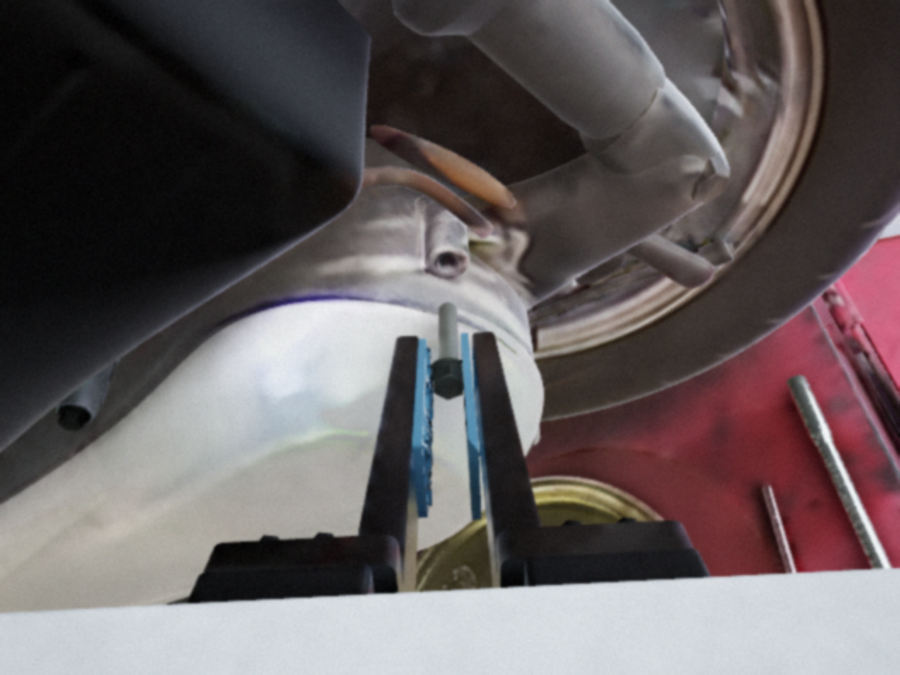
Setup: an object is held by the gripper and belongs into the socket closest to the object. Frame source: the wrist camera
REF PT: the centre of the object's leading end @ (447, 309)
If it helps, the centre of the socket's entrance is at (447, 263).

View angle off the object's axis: 32°
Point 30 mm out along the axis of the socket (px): (449, 331)
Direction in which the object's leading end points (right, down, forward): [-0.01, -0.57, 0.82]
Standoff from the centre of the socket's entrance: 17.9 mm
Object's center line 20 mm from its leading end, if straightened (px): (449, 357)
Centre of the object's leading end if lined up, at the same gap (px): (448, 302)
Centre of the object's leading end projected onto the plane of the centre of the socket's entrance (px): (446, 270)

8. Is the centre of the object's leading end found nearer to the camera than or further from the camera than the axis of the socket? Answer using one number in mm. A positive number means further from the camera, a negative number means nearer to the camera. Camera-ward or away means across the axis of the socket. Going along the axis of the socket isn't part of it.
+3.1

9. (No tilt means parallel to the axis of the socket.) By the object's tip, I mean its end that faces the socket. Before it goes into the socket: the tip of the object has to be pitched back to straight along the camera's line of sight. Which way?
Toward the lens
